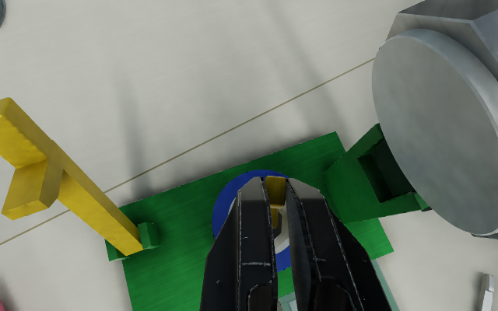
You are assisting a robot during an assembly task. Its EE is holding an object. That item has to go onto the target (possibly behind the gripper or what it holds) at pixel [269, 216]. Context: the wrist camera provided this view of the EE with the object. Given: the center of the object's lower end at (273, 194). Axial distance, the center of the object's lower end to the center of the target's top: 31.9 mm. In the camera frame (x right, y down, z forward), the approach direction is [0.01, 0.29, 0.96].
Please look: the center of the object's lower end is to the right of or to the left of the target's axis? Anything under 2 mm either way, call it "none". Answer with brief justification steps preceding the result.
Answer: Bottom at (273, 194), target at (269, 216)
Gap along the axis ≈ 31.9 mm
Pushed straight on, it lands at (268, 204)
Its miss has a component of 1.1 px left
Scale that way ≈ 2.04 px/mm
Offset = 1.1 / 2.04 = 0.5 mm
Answer: none
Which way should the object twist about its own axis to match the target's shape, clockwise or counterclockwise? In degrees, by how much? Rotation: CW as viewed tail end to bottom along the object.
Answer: Counterclockwise, 6°
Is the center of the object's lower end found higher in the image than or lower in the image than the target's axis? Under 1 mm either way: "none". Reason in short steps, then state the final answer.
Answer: Bottom at (273, 194), target at (269, 216)
Gap along the axis ≈ 31.9 mm
Pushed straight on, it lands at (268, 204)
Its miss has a component of 11.6 px toward the top of the picture
Scale that way ≈ 2.06 px/mm
Offset = 11.6 / 2.06 = 5.6 mm
Answer: Higher
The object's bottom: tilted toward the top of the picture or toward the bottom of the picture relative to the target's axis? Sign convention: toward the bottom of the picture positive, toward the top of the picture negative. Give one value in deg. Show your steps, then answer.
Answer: Bottom at (273, 194)
10 mm back along its center line: (275, 189)
If it were straight, that would be at (275, 189)
The difference has a component of 0.2 px toward the top of the picture
At about 2.8 px/mm, that's 0.2 / 2.8 = 0.1 mm
Its tail end leans asin(0.1 / 10) = 1° that way, so its bottom points toward the bottom of the picture
Answer: 1
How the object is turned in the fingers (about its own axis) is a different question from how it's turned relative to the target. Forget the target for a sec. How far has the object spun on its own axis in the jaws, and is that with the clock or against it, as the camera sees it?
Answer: 7 degrees with the clock
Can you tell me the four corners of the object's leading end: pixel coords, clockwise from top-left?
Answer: (264, 179), (284, 181), (282, 209), (261, 207)
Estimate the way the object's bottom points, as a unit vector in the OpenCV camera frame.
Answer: [0.01, 0.30, 0.95]
